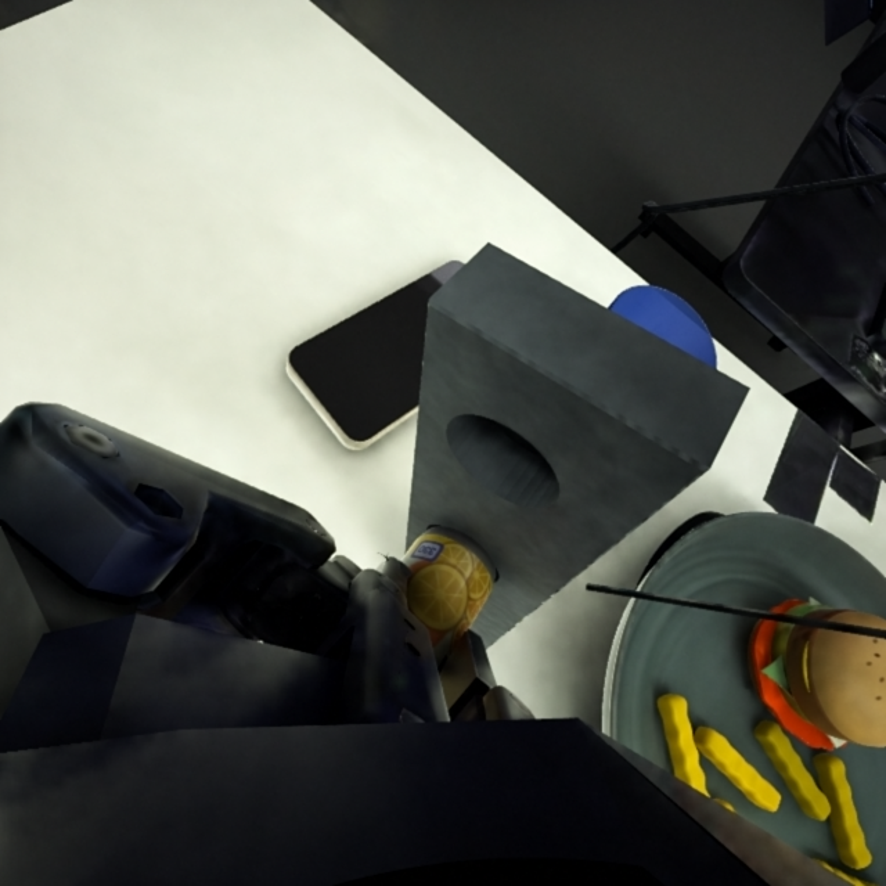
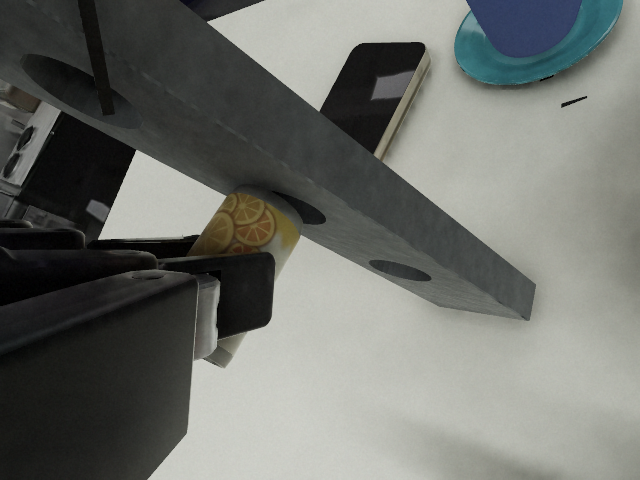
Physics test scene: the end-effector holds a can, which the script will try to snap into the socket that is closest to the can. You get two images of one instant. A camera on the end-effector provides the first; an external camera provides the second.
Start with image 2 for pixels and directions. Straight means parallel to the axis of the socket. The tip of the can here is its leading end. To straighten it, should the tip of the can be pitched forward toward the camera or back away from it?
The tip should be pitched forward toward the camera.
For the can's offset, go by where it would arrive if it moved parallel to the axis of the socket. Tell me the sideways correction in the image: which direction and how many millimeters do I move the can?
Right, 6 mm
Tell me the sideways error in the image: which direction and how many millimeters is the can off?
Left, 6 mm
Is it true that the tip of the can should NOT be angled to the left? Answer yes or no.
no
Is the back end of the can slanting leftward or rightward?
It slants leftward.
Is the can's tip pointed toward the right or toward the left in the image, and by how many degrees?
Toward the right, 10.7°
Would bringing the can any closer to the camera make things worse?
Yes
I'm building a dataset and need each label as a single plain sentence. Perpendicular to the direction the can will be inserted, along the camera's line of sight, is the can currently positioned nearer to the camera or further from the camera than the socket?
It is positioned nearer to the camera.
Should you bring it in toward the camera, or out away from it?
Out away from it
